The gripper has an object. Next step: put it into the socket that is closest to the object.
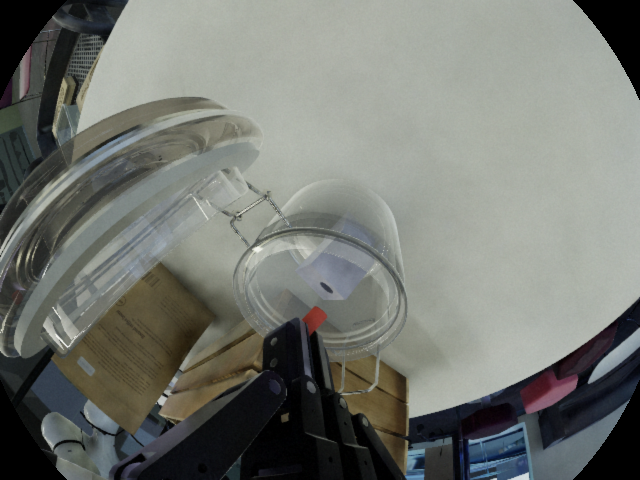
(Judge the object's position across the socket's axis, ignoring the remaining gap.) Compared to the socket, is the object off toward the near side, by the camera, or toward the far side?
Toward the near side, 10 mm.
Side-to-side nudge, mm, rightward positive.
-6 mm
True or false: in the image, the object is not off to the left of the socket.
True
